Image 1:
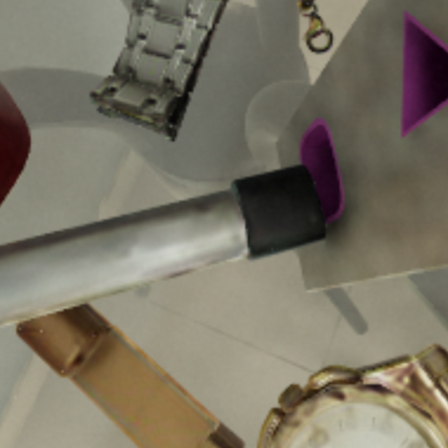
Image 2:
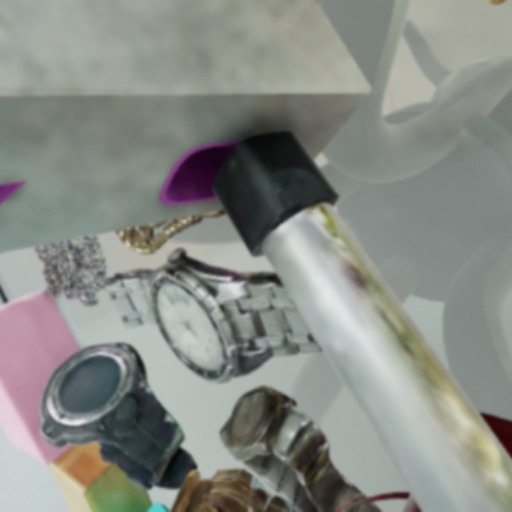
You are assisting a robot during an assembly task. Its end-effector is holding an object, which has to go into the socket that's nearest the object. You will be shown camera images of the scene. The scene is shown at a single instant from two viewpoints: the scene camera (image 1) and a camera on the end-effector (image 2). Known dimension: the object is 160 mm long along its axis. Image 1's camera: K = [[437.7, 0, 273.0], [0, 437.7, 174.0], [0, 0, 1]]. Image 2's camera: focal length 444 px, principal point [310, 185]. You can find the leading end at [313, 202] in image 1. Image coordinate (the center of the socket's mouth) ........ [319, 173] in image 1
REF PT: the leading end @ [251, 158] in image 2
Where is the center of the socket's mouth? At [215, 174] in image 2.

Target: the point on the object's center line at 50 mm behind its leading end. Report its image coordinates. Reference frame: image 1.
[27, 278]
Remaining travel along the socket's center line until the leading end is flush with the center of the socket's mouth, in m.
0.0005 m
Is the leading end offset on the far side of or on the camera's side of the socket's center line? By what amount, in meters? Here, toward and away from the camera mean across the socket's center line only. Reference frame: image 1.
Far side, 0.0039 m
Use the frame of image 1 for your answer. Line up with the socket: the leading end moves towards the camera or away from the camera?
Towards
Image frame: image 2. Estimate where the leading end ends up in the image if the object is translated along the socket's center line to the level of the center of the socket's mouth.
[250, 156]
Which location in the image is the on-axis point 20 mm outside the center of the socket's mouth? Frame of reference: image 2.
[262, 283]
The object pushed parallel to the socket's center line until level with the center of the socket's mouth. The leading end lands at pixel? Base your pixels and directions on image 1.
[315, 202]
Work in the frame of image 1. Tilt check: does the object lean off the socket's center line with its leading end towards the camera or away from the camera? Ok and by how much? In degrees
Towards, 3°
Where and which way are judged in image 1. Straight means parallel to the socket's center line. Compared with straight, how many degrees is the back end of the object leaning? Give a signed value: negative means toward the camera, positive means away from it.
+3°
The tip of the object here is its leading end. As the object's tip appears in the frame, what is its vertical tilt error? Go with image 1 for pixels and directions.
Tip tilted up
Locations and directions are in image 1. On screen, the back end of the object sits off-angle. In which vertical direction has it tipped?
Down
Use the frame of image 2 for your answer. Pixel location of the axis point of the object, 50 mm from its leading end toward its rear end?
[446, 453]
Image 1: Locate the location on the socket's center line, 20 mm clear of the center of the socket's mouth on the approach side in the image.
[209, 186]
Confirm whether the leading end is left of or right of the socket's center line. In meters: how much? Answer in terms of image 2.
Right, 0.0064 m
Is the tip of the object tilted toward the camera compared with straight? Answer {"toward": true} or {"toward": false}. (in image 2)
{"toward": false}
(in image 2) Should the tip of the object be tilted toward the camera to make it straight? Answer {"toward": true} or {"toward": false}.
{"toward": true}
